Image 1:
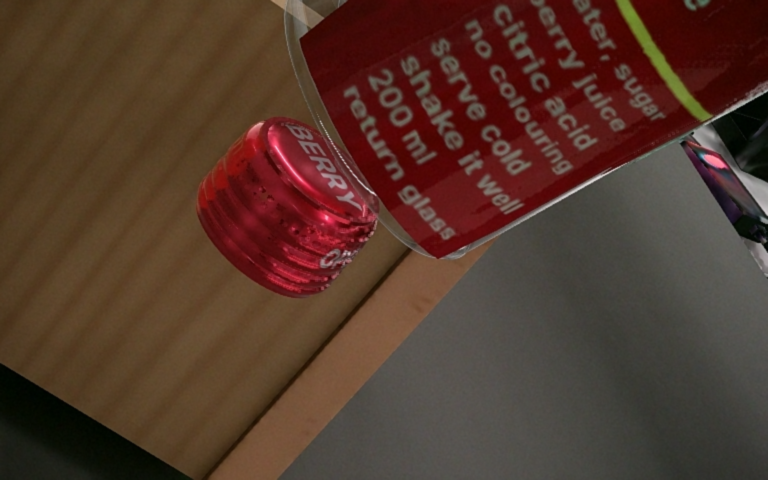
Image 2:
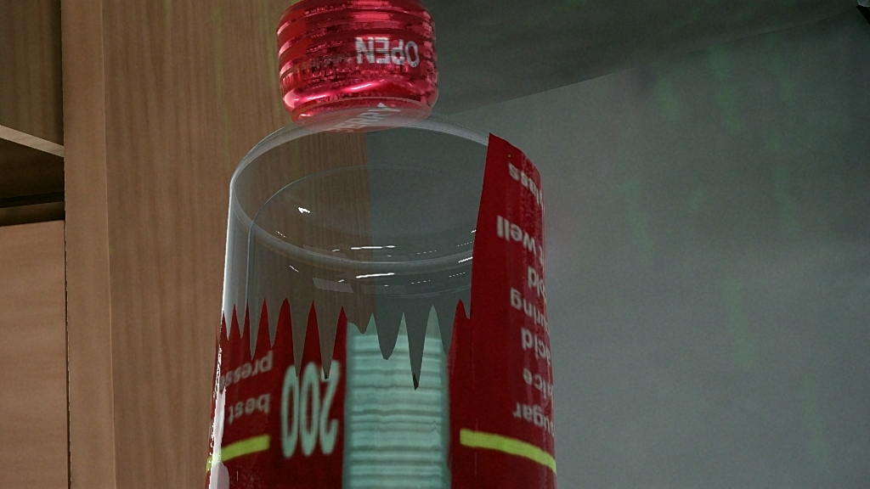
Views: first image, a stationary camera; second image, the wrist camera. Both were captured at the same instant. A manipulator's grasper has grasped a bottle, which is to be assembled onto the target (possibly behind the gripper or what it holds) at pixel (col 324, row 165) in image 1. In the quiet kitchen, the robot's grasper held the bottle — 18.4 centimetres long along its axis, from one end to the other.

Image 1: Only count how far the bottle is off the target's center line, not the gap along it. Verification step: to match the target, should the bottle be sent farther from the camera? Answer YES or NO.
YES

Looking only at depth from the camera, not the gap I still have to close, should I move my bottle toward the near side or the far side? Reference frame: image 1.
Toward the far side.

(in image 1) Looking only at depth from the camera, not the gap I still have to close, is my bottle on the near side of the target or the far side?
It's on the near side.

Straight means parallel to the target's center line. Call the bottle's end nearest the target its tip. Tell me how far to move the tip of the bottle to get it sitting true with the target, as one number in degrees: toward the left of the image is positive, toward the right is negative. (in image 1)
-19.4°

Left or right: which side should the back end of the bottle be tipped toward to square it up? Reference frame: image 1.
Left

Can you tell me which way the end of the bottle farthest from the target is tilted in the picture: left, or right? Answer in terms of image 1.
Right
